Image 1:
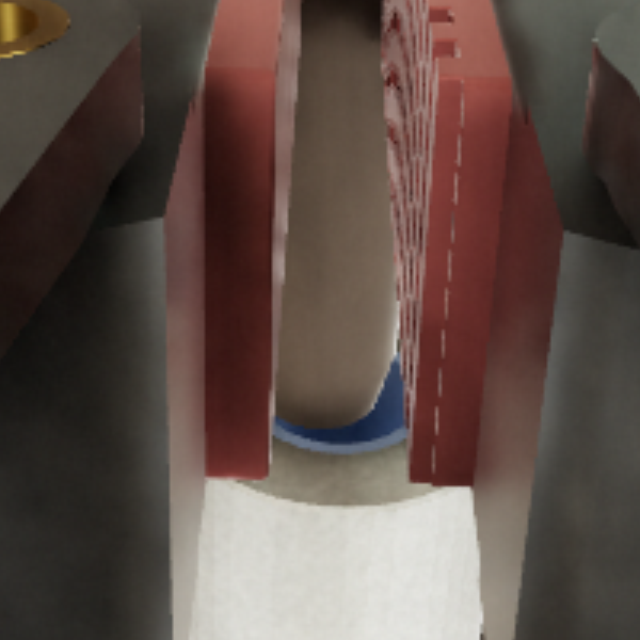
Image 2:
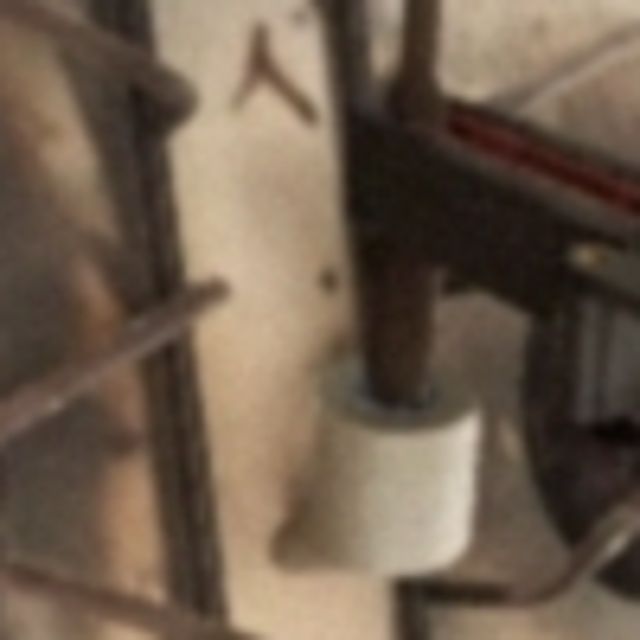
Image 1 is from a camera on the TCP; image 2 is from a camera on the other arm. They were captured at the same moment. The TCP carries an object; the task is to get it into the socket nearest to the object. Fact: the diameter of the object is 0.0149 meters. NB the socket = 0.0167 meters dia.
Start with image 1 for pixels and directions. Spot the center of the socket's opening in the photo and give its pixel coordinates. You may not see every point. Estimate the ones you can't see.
(337, 391)

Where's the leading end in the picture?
(318, 398)

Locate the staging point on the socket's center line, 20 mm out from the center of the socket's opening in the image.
(347, 225)

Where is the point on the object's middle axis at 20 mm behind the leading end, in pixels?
(327, 232)

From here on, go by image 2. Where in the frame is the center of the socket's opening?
(397, 391)

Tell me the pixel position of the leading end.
(396, 396)

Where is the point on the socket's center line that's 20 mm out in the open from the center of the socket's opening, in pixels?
(402, 308)

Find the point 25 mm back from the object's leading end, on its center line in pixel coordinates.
(403, 291)

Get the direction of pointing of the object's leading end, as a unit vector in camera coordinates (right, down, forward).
[-0.15, 0.78, 0.61]

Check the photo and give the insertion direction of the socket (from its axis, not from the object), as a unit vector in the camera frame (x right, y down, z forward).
[-0.14, 0.78, 0.61]

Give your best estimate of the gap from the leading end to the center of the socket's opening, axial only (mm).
0.3

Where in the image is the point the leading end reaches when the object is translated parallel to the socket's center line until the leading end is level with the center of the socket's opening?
(396, 397)

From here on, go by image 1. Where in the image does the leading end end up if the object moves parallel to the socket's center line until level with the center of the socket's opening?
(318, 400)

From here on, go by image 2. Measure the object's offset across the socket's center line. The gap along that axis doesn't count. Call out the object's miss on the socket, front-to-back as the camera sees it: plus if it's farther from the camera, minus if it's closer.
-2.6 mm

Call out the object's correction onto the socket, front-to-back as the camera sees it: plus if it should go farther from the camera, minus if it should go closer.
+2.6 mm

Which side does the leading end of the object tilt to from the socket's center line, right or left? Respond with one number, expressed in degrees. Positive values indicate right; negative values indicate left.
-1
